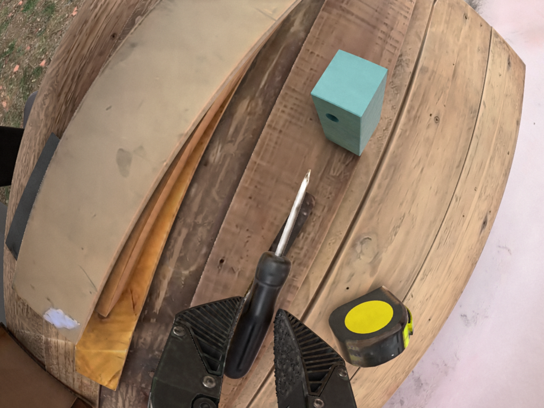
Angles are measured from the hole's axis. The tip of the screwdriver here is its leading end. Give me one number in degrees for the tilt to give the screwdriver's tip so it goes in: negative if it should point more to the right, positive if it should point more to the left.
-11.0°

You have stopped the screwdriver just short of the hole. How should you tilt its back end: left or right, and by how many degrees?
Left, 11.0°

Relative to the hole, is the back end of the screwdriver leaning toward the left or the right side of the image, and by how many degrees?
Toward the right side, 11.0 degrees

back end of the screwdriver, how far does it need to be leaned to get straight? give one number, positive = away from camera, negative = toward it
+3.2°

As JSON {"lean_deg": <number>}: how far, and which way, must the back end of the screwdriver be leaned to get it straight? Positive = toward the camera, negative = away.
{"lean_deg": -3.2}

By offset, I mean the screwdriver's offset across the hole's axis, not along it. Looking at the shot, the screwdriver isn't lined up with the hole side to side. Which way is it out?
Right

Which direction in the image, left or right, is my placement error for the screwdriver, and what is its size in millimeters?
Right, 4 mm

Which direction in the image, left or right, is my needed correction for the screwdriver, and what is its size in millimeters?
Left, 4 mm
